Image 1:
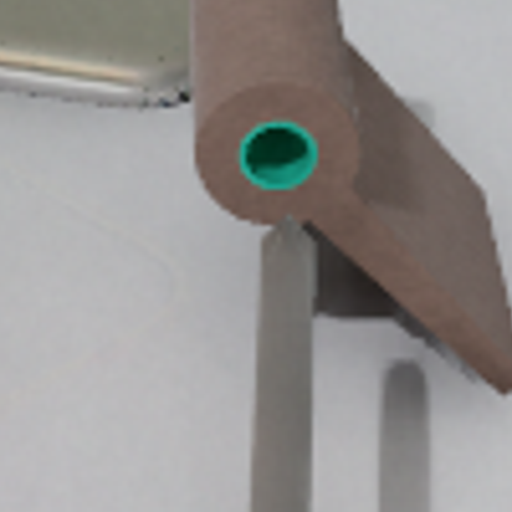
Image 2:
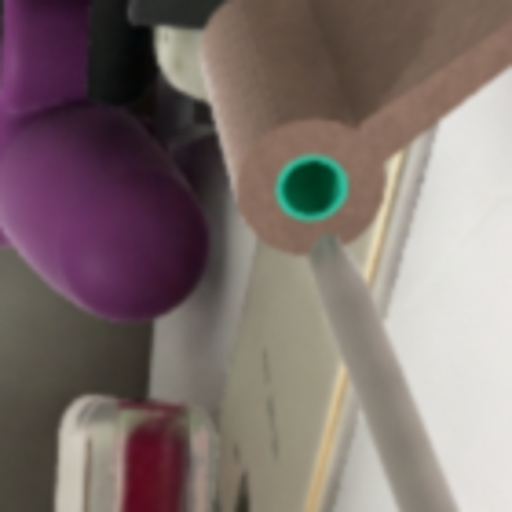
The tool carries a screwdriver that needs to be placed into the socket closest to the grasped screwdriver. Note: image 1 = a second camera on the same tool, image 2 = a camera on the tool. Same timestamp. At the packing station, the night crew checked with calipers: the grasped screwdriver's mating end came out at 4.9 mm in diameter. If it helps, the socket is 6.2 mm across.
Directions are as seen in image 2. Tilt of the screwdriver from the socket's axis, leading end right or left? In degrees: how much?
left, 2 deg
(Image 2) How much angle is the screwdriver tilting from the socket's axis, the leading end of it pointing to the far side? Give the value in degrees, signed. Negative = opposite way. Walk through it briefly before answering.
Leading end at [322, 236]
30 mm back along its center line: [385, 401]
If it were straight, that would be at [369, 383]
The difference has a component of 22.3 px to the far side
At about 9.52 px/mm, that's 22.3 / 9.52 = 2.3 mm
Its rear end leans asin(2.3 / 30) = 4° that way, so its leading end points to the near side
Final answer: -4
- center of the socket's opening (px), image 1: [278, 155]
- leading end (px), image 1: [288, 216]
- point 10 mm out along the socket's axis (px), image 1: [283, 209]
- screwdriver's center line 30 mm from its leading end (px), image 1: [282, 427]
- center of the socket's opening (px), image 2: [311, 188]
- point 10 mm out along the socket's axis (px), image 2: [325, 229]
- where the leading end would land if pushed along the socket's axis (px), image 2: [305, 185]
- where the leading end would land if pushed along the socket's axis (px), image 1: [281, 149]
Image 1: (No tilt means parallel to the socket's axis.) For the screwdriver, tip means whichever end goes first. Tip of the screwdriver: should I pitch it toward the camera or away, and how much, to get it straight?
Away, 3°
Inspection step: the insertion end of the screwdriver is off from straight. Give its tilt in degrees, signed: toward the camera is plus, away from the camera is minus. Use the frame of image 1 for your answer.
3°
